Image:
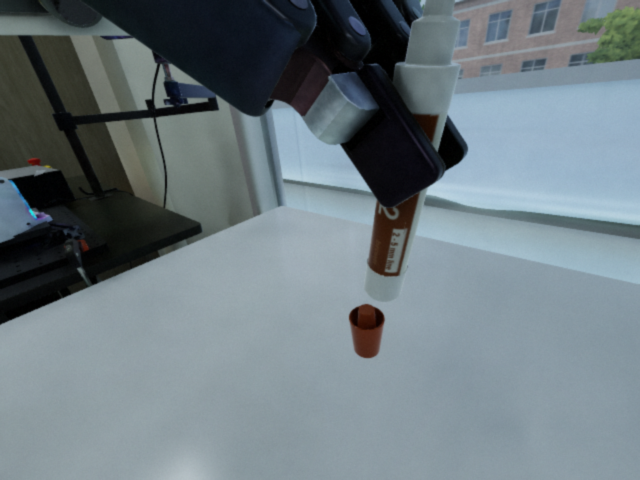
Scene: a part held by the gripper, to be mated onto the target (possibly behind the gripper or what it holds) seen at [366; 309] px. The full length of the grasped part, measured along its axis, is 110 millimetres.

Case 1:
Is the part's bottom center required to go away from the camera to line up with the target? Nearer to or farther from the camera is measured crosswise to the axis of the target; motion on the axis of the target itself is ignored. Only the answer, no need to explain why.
yes
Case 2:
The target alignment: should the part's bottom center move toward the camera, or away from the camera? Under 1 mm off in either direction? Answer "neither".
away
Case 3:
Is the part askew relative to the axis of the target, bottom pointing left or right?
left
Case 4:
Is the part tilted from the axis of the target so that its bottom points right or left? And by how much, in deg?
left, 6.0 degrees
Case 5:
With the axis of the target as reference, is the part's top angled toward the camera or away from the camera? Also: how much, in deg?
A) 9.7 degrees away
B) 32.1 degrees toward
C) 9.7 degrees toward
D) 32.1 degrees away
C
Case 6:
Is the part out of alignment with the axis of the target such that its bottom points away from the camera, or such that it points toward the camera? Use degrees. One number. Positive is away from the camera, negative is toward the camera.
9.7
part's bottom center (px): x=382, y=288
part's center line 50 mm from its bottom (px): x=399, y=196
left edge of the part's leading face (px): x=363, y=286
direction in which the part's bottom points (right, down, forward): [0.01, 0.79, 0.61]
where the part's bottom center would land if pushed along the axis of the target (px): x=381, y=313
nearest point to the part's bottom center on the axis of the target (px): x=366, y=284
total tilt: 11.4 degrees
